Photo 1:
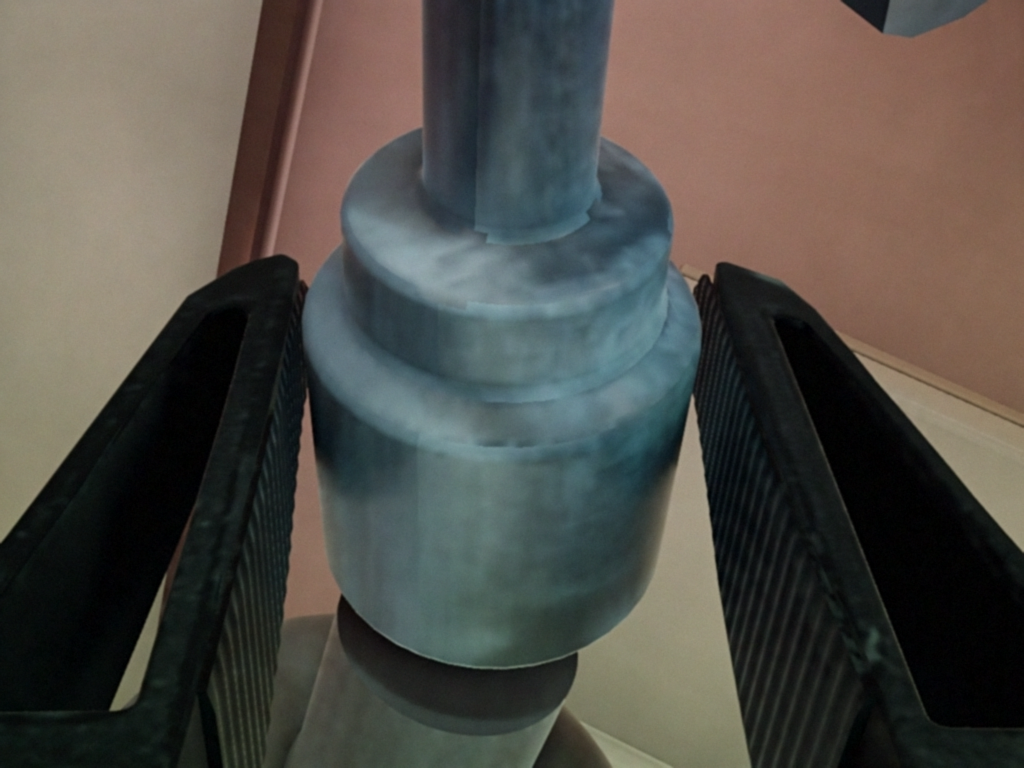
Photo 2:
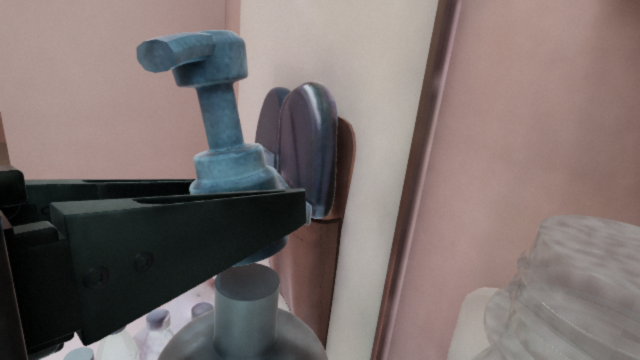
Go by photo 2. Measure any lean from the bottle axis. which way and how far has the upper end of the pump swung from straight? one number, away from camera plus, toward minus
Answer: +8°
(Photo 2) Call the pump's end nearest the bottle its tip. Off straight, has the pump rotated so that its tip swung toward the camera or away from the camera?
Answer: Toward the camera
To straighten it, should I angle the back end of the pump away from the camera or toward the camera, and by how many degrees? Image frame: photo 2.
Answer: Toward the camera, 8 degrees
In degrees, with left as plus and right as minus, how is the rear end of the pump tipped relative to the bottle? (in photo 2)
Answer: +13°
